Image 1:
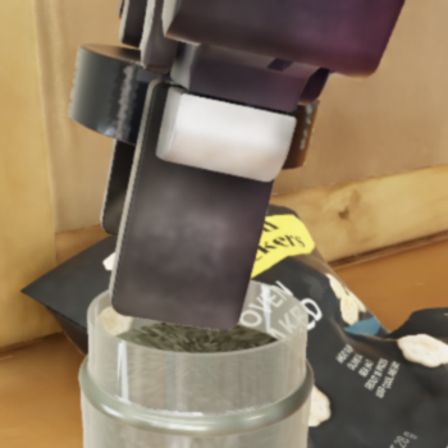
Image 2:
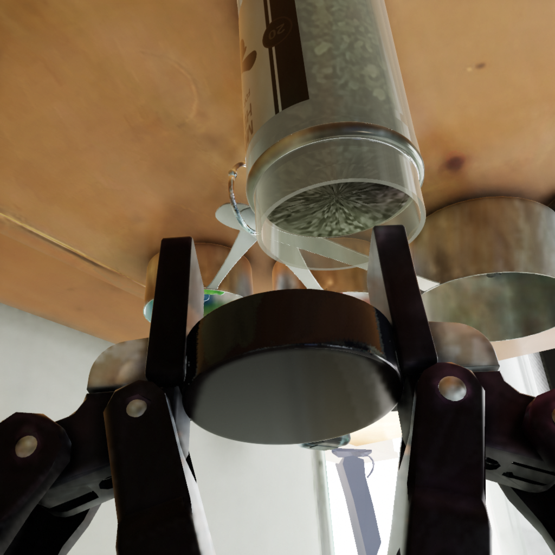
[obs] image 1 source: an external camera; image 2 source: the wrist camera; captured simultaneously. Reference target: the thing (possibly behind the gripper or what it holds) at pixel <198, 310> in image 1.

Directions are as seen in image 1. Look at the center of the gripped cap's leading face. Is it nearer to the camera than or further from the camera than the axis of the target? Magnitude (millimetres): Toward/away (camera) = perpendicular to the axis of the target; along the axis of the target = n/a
further, 14.1 mm
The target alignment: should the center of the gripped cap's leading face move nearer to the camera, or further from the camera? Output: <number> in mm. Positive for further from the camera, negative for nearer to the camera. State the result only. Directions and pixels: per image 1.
-14.1
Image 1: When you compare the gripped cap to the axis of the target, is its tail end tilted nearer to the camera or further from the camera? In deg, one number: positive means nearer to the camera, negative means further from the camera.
-1
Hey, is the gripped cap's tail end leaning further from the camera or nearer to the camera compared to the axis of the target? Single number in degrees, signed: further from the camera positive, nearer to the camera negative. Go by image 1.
1
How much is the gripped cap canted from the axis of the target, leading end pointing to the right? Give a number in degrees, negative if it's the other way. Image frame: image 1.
-10
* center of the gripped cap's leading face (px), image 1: (188, 137)
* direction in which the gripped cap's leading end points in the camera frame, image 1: [-0.21, 0.92, 0.33]
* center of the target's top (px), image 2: (340, 230)
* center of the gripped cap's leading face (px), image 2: (289, 350)
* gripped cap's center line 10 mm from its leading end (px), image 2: (292, 392)
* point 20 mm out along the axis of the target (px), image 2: (350, 307)
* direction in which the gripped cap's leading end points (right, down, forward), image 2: [-0.06, -0.79, 0.61]
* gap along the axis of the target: 28.9 mm
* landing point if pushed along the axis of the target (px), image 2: (280, 235)
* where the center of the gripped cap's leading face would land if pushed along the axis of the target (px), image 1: (186, 283)
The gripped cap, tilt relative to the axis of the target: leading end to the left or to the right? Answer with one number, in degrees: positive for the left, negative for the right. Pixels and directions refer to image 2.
1
